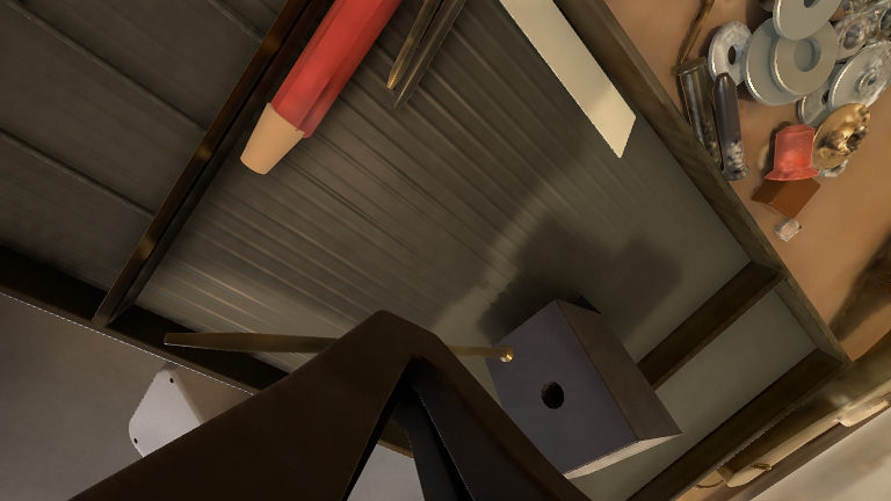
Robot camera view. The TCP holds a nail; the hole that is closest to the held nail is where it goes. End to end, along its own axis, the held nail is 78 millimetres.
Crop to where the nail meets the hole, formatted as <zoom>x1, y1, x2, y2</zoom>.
<zoom>430, 260, 610, 440</zoom>
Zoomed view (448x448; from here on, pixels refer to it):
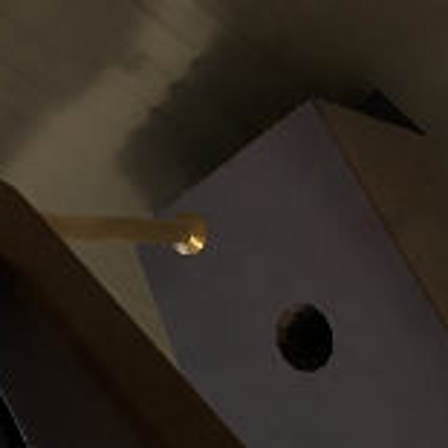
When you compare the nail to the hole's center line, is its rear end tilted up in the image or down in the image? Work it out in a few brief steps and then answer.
Leading end at [192, 232]
20 mm back along its center line: [86, 228]
If it were straight, that would be at [65, 214]
The difference has a component of 13.5 px down in the image
At about 10.62 px/mm, that's 13.5 / 10.62 = 1.3 mm
Its rear end leans asin(1.3 / 20) = 4° that way, so its leading end points up in the image
Final answer: Down
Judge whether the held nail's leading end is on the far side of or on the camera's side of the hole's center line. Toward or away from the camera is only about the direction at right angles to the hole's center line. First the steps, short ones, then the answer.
Leading end at [192, 232], hole at [303, 337]
Gap along the axis ≈ 9.9 mm
Pushed straight in, it lands at [243, 240]
Its miss has a component of 60.0 px away from the camera
Scale that way ≈ 7.55 px/mm
Offset = 60.0 / 7.55 = 7.9 mm
Final answer: Far side
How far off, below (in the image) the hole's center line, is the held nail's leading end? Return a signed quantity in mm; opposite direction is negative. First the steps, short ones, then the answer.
Leading end at [192, 232], hole at [303, 337]
Gap along the axis ≈ 9.9 mm
Pushed straight in, it lands at [243, 240]
Its miss has a component of 90.9 px up in the image
Scale that way ≈ 9.18 px/mm
Offset = 90.9 / 9.18 = 9.9 mm
Final answer: -9.9
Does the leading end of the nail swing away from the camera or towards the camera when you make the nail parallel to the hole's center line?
Towards
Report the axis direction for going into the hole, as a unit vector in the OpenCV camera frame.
[0.74, 0.28, 0.61]
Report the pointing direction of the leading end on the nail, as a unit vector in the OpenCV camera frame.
[0.64, 0.24, 0.73]
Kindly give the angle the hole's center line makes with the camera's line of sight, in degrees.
32
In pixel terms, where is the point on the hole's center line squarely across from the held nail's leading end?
[251, 335]
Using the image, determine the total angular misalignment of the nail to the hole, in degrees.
9
